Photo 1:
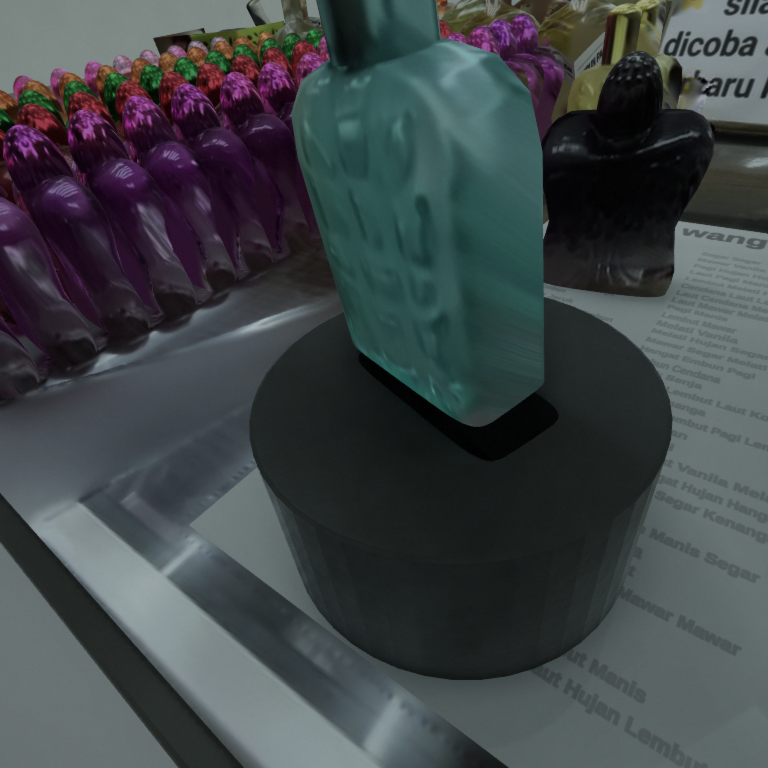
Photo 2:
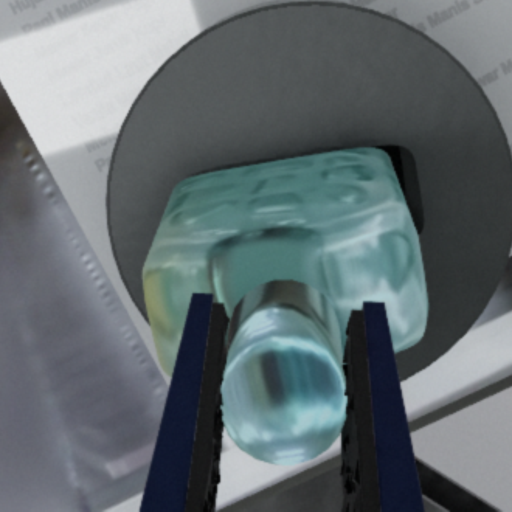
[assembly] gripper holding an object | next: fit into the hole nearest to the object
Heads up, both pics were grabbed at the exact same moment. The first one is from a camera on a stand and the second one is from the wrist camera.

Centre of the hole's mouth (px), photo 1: [448, 382]
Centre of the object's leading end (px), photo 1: [439, 361]
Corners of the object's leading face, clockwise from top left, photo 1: [346, 344], [413, 306], [553, 382], [475, 439]
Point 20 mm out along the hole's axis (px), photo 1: [445, 322]
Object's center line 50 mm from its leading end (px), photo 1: [409, 190]
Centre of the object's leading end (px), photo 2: [286, 207]
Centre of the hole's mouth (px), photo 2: [310, 208]
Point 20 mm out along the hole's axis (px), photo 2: [313, 226]
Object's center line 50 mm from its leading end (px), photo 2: [285, 277]
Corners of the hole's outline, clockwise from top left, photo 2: [192, 176], [412, 139], [427, 240], [210, 275]
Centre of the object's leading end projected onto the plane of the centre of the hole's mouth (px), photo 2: [286, 205]
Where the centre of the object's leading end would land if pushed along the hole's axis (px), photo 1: [439, 369]
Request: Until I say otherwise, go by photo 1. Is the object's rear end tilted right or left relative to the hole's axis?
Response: Left
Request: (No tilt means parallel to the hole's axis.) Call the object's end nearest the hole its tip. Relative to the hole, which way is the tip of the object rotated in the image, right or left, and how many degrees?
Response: Right, 5 degrees
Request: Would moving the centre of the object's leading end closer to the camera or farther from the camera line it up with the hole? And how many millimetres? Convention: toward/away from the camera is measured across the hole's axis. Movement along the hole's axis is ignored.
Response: Closer, 6.3 mm
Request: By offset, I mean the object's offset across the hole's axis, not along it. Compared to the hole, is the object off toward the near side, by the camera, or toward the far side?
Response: Toward the far side, 6.3 mm.
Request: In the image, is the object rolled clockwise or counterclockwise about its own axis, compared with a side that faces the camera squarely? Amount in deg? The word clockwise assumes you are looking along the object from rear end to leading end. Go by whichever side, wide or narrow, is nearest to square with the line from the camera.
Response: Counterclockwise, 34°
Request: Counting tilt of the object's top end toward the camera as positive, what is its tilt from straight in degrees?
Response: 2°
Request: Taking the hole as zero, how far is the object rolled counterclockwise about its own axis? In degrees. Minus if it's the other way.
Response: 0
